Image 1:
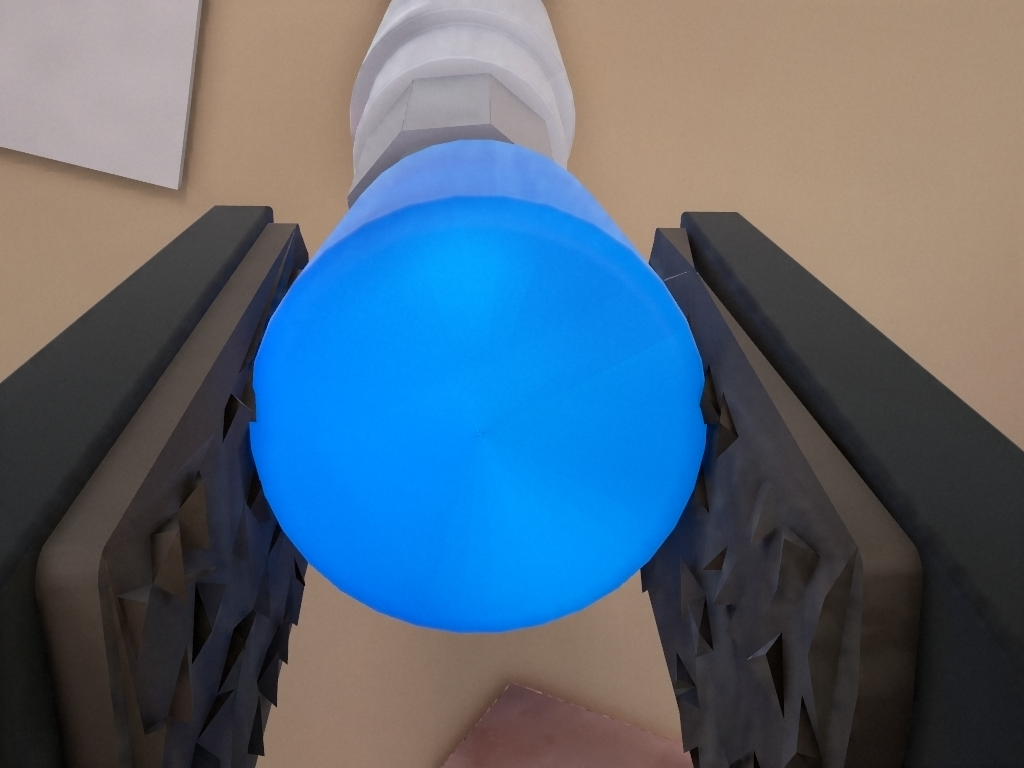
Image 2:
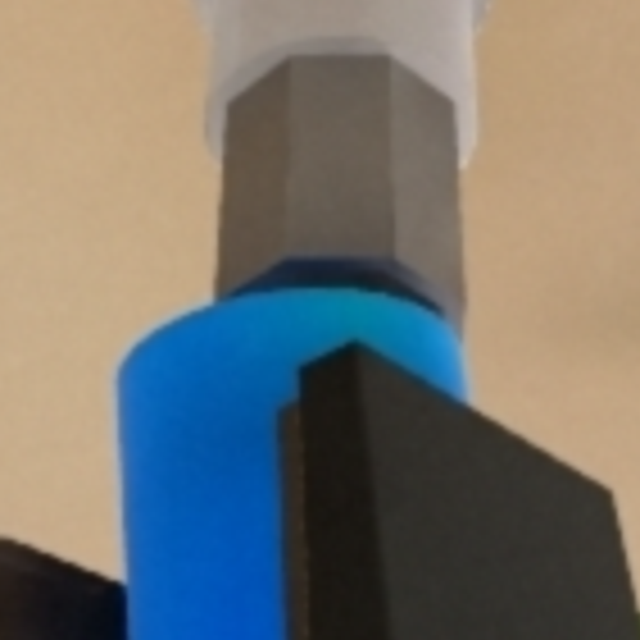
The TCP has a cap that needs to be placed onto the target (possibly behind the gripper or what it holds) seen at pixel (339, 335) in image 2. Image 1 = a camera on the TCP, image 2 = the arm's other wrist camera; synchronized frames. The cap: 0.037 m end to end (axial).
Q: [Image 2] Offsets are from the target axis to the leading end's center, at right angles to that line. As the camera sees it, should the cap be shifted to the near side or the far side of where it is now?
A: the far side
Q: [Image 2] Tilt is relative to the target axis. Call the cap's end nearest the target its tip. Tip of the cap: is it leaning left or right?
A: Left.
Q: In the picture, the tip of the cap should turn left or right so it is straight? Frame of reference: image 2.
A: right
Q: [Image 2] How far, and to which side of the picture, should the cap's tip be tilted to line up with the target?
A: 7° to the right
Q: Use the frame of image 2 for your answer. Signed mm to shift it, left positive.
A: -3.6 mm
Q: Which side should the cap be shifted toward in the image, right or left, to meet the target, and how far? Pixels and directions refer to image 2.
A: Right, 3.6 mm
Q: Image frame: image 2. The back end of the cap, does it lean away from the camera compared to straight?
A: Yes
